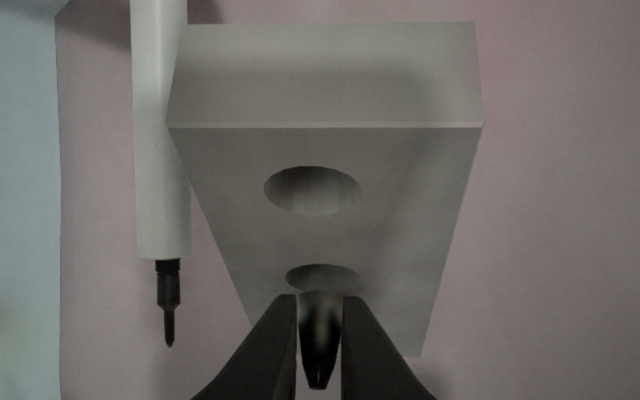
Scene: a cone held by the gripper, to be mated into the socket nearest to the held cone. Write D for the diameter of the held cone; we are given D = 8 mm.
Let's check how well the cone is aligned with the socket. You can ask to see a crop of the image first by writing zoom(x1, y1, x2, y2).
zoom(210, 180, 430, 400)
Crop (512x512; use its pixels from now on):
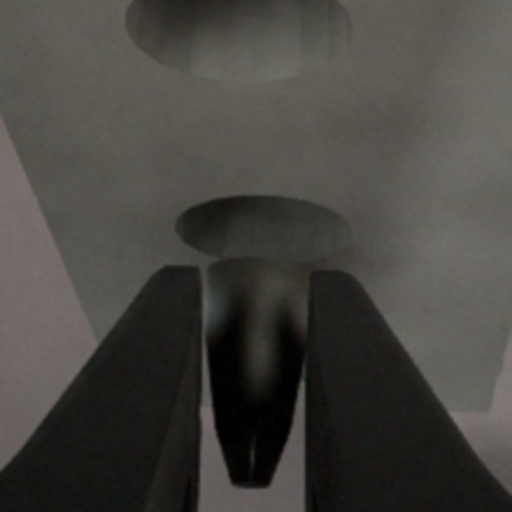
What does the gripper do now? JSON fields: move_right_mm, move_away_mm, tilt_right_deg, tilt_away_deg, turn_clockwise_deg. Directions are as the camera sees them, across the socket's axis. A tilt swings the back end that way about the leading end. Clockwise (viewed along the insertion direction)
{"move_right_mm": 0.2, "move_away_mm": -5.2, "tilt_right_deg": 0, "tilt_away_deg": -5, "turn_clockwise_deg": 0}
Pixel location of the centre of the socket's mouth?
(263, 231)
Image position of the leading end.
(258, 268)
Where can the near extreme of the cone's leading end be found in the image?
(259, 252)
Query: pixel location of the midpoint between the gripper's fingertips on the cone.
(254, 333)
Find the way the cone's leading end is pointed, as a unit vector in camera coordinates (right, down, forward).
[0.04, -0.91, 0.41]
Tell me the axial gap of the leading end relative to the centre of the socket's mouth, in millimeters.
1
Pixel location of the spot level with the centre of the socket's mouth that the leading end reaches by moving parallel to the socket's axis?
(259, 257)
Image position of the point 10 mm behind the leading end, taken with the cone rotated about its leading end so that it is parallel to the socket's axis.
(254, 398)
